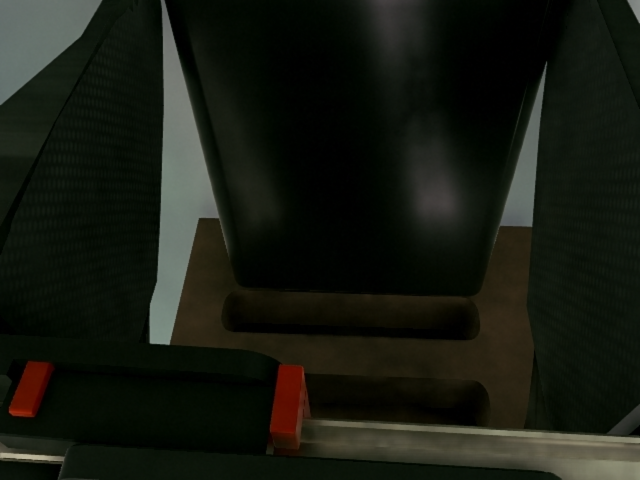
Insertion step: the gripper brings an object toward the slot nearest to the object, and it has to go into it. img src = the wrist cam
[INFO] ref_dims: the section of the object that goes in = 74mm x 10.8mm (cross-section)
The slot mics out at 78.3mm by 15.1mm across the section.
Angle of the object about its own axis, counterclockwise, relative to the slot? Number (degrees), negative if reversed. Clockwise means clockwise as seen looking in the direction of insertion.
-1
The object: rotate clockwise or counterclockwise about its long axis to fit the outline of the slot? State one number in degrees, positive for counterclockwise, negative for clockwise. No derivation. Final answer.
1
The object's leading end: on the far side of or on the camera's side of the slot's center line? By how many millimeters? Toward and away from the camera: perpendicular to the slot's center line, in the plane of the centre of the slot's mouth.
far side, 7.5 mm
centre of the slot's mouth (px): (349, 314)
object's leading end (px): (356, 282)
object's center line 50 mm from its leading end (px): (357, 164)
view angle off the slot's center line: 32°
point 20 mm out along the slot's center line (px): (350, 276)
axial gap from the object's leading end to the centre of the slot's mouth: 6.2 mm
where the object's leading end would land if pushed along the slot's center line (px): (355, 294)
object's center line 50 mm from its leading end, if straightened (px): (361, 164)
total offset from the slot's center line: 7.7 mm
